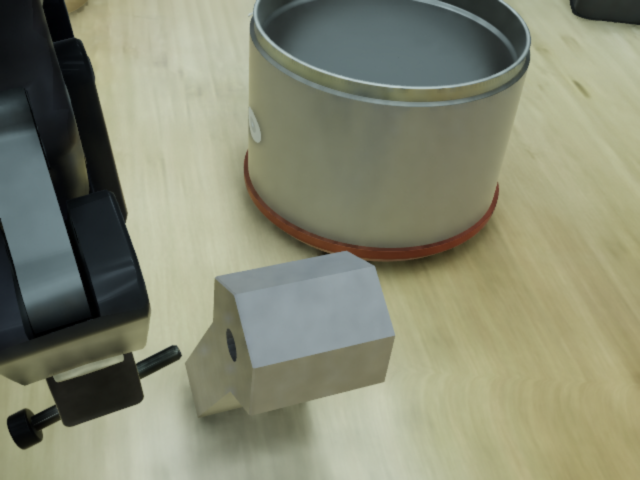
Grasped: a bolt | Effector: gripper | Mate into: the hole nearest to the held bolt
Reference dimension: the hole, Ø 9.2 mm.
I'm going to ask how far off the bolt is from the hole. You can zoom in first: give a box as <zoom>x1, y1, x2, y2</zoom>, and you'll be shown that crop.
<zoom>120, 250, 300, 430</zoom>
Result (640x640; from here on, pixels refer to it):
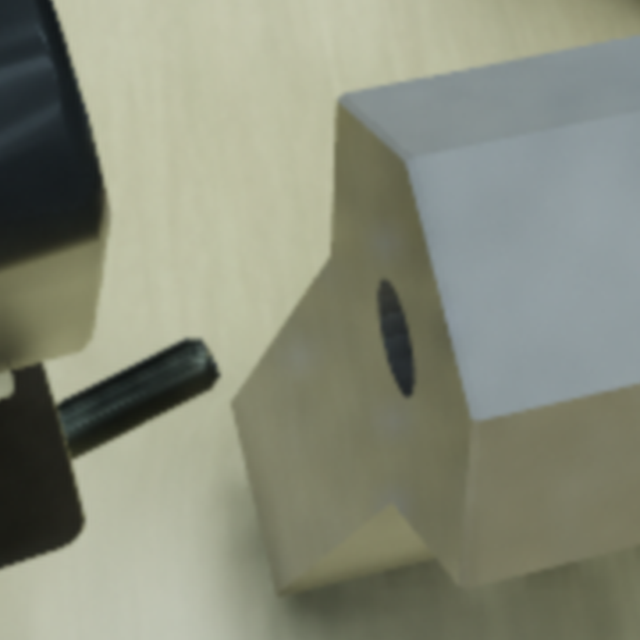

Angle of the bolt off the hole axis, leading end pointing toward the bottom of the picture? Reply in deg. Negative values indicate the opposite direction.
-15

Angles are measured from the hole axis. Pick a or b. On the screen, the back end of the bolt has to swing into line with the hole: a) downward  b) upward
b

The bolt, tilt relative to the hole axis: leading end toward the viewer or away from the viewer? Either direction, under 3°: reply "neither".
Toward

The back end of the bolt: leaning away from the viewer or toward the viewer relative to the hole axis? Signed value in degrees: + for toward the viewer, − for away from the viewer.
-16

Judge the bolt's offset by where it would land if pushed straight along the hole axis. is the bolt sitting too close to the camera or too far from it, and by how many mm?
too close to the camera, 2.7 mm

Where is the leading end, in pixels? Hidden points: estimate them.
(211, 357)

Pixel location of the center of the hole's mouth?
(396, 338)

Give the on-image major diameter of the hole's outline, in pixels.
120 px

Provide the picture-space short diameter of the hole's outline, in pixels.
27 px

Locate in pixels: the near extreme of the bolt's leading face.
(208, 360)

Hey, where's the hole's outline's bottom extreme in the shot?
(408, 398)

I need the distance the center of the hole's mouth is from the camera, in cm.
25.3 cm

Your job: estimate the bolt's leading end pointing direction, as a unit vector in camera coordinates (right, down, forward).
[0.89, -0.45, 0.08]

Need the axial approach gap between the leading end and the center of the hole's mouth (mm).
14.6 mm

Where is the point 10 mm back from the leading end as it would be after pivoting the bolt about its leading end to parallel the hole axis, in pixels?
(77, 387)

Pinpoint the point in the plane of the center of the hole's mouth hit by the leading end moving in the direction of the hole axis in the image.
(399, 315)
